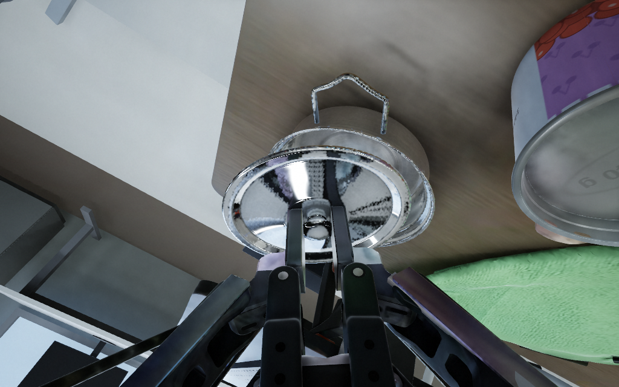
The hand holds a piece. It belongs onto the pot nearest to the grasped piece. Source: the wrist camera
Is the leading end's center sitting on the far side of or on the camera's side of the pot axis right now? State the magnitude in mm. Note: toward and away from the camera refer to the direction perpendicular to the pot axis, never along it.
3.8 mm to the camera's side
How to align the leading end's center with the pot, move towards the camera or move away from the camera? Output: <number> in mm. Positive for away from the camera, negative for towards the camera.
+3.8
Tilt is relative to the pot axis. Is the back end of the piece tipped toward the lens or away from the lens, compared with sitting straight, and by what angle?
Toward the lens, 6.1°
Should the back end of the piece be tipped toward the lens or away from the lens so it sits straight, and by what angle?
Away from the lens, 6.1°
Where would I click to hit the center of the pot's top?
(343, 197)
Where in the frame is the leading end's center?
(316, 213)
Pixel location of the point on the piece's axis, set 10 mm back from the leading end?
(317, 228)
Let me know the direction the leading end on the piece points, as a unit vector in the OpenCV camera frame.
[-0.03, -0.75, 0.66]
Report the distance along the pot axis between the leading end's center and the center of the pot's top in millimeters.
19.5 mm
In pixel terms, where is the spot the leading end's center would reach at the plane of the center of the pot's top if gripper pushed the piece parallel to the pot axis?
(327, 187)
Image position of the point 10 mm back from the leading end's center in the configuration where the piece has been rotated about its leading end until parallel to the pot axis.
(310, 228)
